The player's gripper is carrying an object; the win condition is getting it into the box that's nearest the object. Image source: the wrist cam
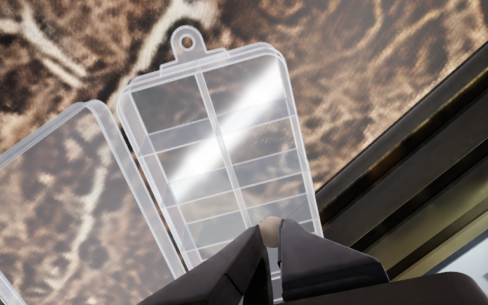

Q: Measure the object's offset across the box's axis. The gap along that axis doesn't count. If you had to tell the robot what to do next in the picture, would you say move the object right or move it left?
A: I'd say move it right.
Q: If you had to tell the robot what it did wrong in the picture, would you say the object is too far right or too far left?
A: I'd say it's too far left.
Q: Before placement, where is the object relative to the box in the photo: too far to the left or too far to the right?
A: It's too far to the left.
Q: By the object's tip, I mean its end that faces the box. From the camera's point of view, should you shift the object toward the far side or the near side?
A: The near side
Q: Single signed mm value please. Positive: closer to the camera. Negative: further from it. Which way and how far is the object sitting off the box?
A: -5
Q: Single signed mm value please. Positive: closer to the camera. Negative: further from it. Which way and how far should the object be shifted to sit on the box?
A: 5
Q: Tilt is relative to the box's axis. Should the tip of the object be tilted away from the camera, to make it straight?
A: No
